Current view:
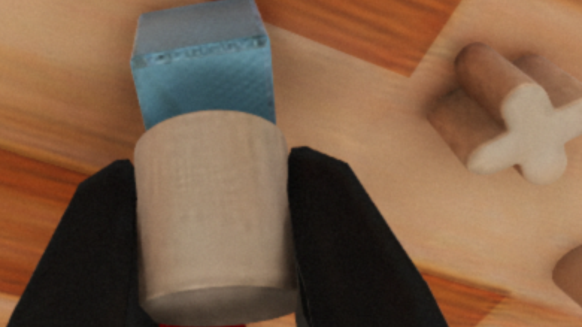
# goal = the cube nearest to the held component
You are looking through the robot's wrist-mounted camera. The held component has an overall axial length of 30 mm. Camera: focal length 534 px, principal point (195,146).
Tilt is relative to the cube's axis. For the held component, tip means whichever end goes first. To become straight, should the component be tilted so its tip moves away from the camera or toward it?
It should be tilted so its tip moves away from the camera.
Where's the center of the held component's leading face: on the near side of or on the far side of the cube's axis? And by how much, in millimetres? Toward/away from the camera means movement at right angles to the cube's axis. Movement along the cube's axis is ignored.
0.4 mm to the near side
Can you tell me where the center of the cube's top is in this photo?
(209,115)
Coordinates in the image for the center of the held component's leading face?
(210,150)
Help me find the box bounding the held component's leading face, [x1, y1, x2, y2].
[134, 107, 285, 183]
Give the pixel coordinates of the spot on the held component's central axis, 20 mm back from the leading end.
(217,250)
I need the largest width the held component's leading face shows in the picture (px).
152
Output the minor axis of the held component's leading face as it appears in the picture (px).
75
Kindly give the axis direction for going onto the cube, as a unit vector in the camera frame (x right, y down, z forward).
[-0.04, -0.54, 0.84]
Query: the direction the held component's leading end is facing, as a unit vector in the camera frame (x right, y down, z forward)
[-0.05, -0.87, 0.49]
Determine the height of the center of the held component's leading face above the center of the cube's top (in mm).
14.2
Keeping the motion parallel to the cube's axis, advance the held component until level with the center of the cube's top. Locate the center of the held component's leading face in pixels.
(206,113)
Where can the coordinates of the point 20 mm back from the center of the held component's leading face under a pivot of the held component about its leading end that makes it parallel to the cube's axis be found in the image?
(217,218)
